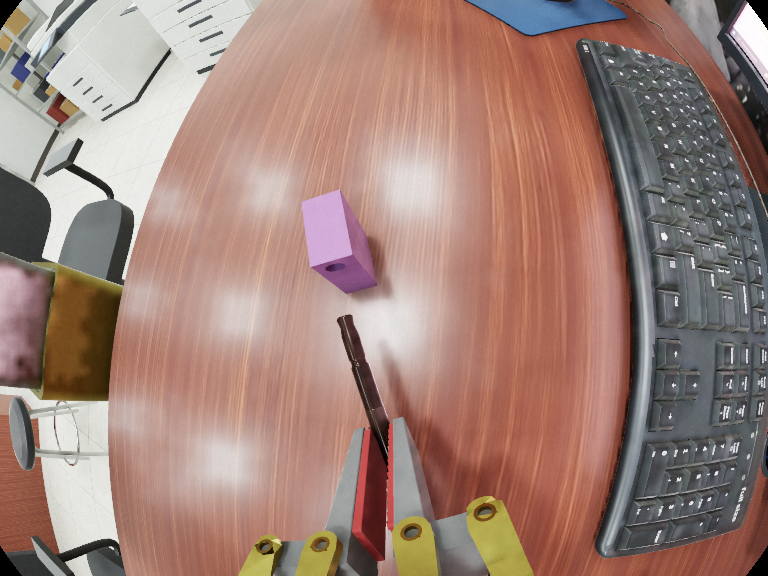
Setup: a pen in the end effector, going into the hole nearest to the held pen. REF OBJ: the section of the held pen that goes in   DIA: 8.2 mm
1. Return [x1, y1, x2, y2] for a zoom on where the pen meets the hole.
[240, 230, 400, 390]
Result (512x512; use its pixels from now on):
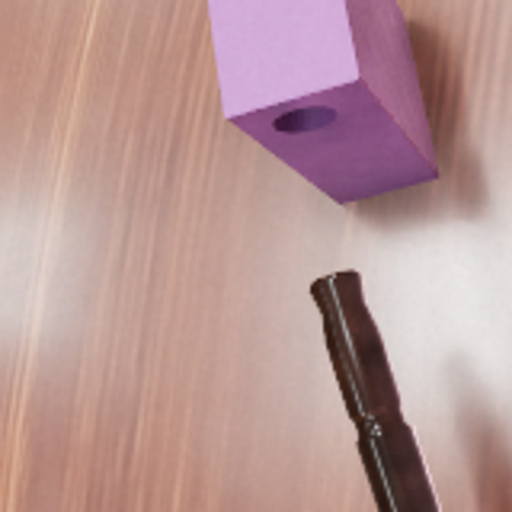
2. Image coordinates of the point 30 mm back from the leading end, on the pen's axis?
(397, 475)
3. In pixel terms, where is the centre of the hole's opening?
(305, 120)
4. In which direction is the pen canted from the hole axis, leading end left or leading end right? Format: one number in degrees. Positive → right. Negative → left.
-6
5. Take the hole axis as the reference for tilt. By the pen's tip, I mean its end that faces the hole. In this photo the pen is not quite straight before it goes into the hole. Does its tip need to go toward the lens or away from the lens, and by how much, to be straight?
Away from the lens, 4°
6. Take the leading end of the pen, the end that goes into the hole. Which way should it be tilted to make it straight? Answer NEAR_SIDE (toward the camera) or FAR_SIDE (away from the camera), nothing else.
FAR_SIDE
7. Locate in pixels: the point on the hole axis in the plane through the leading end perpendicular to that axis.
(334, 276)
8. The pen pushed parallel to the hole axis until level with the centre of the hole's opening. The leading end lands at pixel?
(304, 119)
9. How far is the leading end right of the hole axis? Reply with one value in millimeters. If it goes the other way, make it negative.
-0.1
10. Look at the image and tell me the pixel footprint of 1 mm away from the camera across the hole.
2.4
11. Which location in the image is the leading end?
(333, 276)
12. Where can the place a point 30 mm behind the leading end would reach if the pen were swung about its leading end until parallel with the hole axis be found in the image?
(375, 481)
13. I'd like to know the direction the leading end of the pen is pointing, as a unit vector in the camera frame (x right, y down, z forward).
[-0.31, -0.93, 0.19]
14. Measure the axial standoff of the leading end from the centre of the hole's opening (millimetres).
24.7 mm
